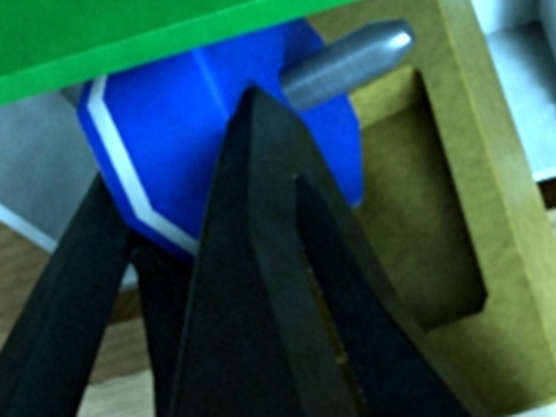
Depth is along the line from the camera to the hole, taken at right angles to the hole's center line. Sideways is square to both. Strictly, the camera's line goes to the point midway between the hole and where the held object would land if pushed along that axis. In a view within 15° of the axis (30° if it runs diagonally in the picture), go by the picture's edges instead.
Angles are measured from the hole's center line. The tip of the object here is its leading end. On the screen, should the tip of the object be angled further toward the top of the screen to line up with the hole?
Yes

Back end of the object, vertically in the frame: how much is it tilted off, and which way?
10°, up

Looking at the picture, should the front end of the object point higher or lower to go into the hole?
higher

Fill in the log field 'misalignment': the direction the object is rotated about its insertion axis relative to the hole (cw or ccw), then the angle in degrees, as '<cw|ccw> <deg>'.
cw 3

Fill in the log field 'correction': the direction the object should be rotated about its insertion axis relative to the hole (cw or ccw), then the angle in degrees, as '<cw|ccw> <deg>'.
ccw 3

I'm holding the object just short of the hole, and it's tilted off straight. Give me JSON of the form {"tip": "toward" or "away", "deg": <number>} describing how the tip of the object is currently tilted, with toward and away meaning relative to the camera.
{"tip": "toward", "deg": 12}

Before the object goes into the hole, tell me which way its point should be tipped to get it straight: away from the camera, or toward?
Away

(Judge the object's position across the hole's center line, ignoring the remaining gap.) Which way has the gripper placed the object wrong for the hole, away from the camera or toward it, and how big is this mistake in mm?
Away from the camera, 13.7 mm.

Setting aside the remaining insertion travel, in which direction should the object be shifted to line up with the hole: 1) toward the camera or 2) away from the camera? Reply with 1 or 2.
1
